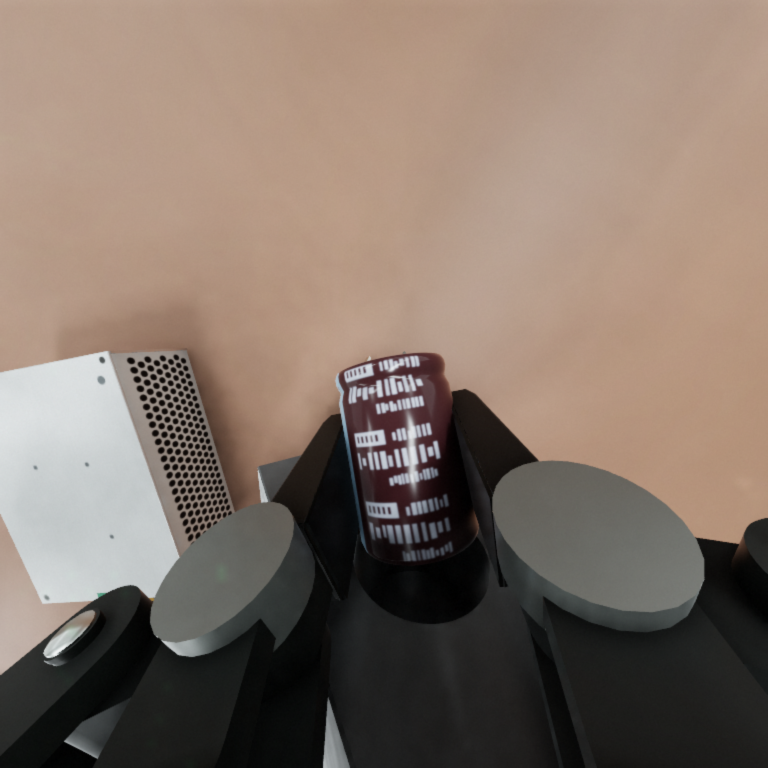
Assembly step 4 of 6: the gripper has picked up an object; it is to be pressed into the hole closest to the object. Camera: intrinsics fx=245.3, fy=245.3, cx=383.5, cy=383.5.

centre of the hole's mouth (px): (419, 549)
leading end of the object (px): (419, 530)
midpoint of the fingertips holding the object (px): (403, 433)
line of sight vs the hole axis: 46°
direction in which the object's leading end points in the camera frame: [0.18, 0.98, -0.11]
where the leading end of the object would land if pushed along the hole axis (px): (419, 548)

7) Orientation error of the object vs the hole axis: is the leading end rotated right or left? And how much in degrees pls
12° right

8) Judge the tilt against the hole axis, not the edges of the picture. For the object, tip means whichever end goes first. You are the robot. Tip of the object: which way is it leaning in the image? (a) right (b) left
a

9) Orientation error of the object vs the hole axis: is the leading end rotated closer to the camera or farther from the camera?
closer
